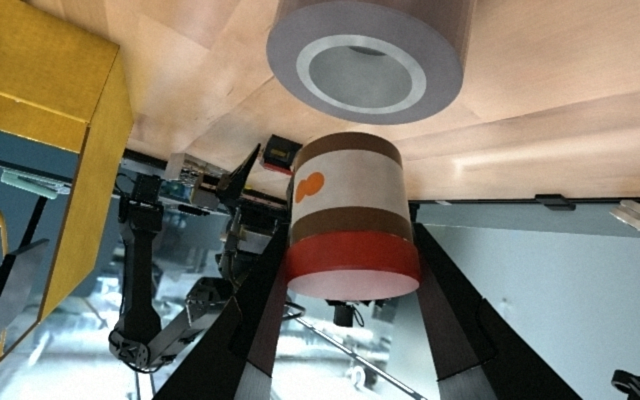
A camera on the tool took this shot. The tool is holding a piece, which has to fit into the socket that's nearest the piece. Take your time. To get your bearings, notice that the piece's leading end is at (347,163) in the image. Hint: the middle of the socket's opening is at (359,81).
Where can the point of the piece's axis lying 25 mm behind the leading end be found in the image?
(349,216)
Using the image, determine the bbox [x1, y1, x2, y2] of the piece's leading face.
[297, 128, 399, 189]
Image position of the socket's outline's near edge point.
(366,47)
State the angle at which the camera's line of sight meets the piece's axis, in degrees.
54.5 degrees
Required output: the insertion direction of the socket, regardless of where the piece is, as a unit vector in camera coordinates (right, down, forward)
[0.23, -0.96, 0.16]
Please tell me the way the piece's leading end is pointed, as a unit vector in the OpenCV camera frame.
[0.02, -0.88, 0.48]
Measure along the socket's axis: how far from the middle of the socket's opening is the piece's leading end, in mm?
39.3 mm
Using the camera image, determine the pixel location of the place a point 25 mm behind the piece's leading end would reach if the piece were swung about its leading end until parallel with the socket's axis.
(334,220)
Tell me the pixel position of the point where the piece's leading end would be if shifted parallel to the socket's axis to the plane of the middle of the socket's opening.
(366,80)
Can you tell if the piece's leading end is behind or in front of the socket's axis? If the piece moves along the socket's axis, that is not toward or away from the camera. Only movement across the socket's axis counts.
In front
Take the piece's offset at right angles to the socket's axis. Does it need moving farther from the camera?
Yes.
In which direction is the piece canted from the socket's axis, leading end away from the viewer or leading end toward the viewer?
Away
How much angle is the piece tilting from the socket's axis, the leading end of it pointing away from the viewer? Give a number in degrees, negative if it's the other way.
+19.3
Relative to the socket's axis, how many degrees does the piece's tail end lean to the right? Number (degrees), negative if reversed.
+11.9
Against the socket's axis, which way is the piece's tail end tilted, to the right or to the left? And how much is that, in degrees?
Right, 11.9 degrees
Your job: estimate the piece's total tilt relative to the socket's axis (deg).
22.6 degrees
